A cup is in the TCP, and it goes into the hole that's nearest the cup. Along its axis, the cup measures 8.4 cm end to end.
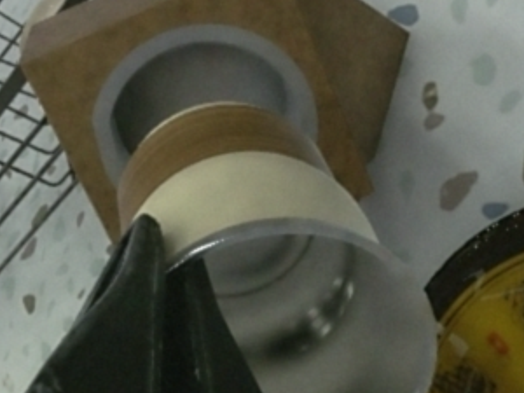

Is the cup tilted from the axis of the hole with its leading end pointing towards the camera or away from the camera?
Towards

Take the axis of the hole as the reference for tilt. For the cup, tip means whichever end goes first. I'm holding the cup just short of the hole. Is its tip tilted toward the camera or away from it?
Toward the camera.

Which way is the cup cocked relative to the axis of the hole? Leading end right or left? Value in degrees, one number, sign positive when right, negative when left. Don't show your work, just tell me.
-1

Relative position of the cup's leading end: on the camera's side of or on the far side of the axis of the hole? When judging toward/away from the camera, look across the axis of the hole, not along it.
Far side

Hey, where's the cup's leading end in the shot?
(219, 189)

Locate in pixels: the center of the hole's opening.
(205, 133)

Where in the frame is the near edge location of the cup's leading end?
(196, 104)

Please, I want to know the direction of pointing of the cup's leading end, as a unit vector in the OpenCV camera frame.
[-0.10, -0.29, 0.95]

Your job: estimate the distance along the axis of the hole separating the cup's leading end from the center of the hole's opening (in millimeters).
30.9 mm

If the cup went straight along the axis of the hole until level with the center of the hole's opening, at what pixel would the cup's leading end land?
(209, 150)

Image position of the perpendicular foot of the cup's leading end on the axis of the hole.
(215, 171)

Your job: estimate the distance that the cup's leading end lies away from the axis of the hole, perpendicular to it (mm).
6.7 mm
